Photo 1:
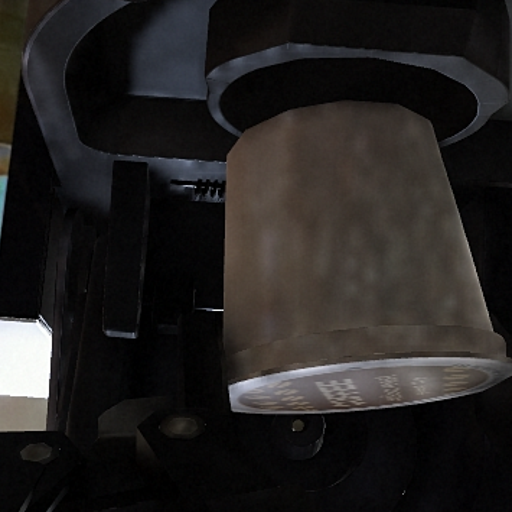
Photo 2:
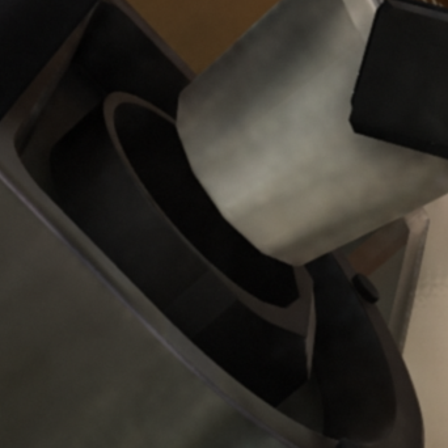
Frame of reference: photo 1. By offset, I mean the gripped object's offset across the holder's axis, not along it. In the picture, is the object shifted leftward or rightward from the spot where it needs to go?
It's shifted leftward.
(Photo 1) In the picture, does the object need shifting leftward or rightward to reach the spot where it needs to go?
It needs shifting rightward.
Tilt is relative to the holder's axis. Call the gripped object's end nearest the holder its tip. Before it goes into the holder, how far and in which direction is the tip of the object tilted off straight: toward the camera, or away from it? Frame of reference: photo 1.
2° away from the camera
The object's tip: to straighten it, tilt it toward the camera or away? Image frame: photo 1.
Toward, by 2°.
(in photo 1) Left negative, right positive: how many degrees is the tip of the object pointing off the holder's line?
-9°
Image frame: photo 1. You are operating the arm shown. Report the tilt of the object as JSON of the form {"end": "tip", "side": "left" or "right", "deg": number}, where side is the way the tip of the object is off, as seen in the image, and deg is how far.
{"end": "tip", "side": "left", "deg": 9}
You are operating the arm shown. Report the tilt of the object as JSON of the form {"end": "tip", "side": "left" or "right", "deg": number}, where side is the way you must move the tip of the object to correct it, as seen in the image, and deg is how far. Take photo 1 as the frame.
{"end": "tip", "side": "right", "deg": 9}
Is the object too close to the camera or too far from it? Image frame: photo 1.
Too close
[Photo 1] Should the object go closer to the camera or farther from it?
Farther
